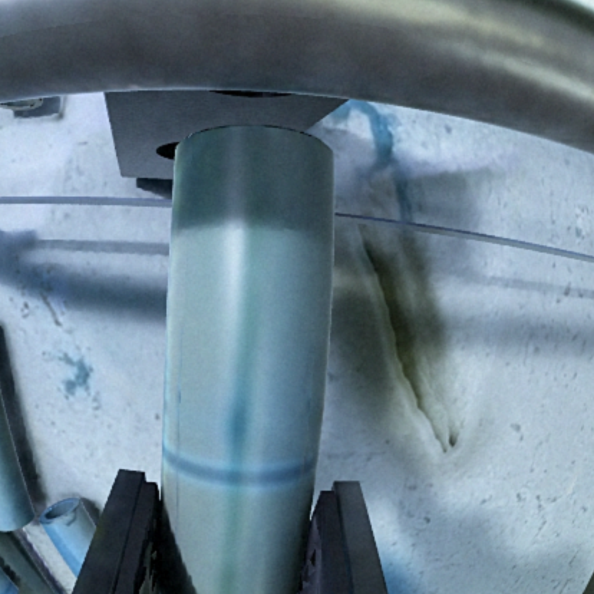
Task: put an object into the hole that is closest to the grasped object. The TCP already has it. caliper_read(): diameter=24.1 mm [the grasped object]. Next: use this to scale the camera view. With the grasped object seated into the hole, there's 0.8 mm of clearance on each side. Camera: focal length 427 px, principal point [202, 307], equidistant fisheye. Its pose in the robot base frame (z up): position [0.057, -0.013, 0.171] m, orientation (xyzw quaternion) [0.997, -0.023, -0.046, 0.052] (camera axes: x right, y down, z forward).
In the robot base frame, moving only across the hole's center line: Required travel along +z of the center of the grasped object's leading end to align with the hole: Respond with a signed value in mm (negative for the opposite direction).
0.2
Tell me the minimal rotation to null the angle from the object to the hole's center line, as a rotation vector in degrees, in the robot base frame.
[5, 0, 0]
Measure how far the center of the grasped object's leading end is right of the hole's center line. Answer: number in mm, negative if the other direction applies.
0.4
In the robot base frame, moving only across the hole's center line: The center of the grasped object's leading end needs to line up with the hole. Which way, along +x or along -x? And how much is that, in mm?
-x, 0.4 mm
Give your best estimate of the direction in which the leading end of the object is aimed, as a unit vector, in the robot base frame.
[0.09, 0.99, -0.08]
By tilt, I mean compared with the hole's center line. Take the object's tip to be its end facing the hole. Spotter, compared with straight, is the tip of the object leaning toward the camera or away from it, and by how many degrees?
Away from the camera, 5°
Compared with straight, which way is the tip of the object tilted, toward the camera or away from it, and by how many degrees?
Away from the camera, 5°
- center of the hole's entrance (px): [253, 68]
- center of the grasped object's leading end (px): [254, 153]
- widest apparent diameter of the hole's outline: 162 px
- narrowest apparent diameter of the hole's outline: 69 px
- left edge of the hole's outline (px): [173, 68]
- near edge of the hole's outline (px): [253, 27]
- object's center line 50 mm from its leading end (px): [238, 475]
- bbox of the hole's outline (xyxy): [172, 28, 335, 97]
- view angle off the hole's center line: 64°
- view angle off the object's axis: 71°
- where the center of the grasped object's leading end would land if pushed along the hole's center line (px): [256, 68]
